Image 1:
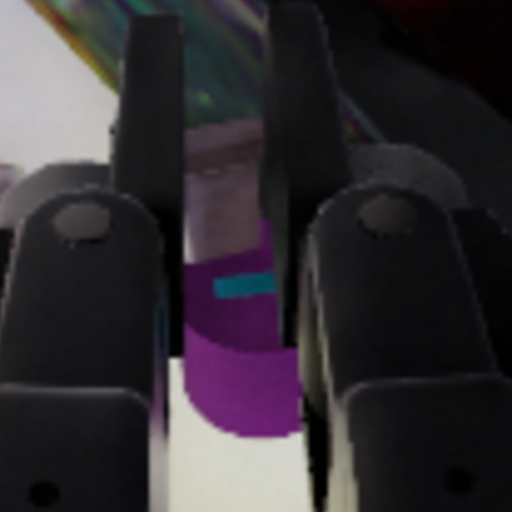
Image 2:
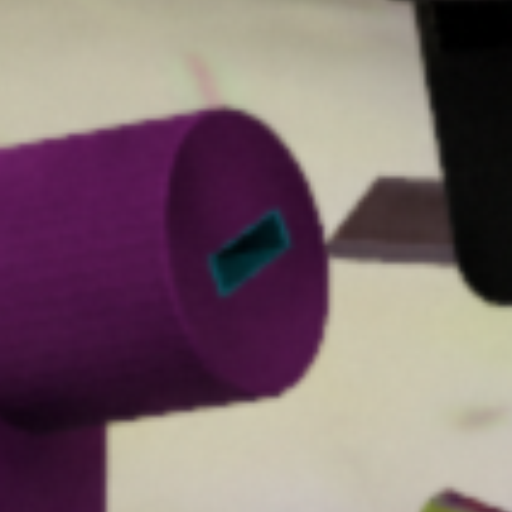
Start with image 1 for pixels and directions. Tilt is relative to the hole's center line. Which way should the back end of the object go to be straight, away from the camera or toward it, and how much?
Toward the camera, 11 degrees.
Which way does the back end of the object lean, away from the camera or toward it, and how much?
Away from the camera, 11 degrees.
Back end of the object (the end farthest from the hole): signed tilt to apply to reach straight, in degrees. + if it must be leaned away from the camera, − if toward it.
-11°
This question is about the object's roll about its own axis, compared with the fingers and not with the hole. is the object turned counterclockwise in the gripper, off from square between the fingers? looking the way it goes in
yes
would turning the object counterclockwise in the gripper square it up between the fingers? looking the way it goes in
no
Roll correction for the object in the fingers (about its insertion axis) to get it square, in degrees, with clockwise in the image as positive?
19°
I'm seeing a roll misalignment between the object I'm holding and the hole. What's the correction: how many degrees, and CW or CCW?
14° CW
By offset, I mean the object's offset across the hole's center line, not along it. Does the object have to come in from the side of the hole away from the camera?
No
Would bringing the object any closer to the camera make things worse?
Yes
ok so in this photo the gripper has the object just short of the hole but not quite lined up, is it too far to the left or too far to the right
too far to the left
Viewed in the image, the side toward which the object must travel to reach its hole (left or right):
Right
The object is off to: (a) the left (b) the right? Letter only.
a
